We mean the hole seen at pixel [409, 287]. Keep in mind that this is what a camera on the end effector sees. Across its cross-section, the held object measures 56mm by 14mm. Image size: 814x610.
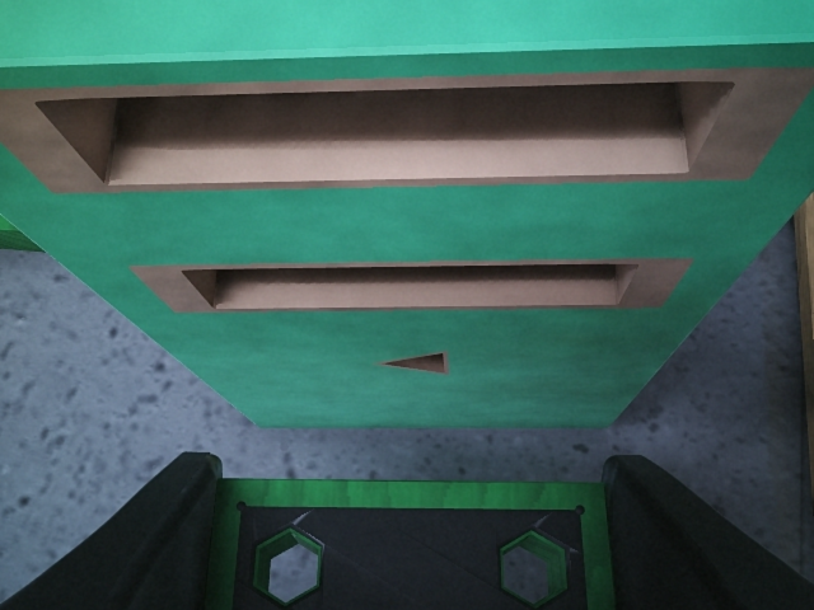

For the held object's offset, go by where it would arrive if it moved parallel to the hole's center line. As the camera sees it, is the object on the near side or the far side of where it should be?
the far side

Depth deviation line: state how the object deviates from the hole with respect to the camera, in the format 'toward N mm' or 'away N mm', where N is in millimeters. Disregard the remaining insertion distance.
away 25.3 mm

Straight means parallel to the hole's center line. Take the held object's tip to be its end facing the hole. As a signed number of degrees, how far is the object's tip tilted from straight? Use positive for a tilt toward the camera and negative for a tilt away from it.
-5°

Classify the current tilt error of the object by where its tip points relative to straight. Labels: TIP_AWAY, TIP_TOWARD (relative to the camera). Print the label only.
TIP_AWAY
